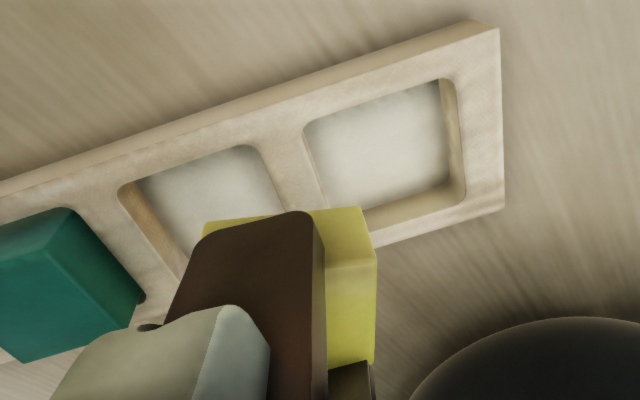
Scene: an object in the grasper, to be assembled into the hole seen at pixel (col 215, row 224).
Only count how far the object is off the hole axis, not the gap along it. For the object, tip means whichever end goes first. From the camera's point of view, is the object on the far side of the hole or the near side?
The near side
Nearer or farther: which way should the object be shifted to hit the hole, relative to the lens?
Farther
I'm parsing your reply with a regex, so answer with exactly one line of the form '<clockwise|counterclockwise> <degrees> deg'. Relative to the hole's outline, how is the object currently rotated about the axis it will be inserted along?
clockwise 13 deg
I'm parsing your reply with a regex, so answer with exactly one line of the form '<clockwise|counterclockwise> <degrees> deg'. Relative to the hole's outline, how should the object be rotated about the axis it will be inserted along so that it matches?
counterclockwise 13 deg
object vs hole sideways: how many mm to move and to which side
19.2 mm, left
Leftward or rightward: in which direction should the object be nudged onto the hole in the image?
Leftward
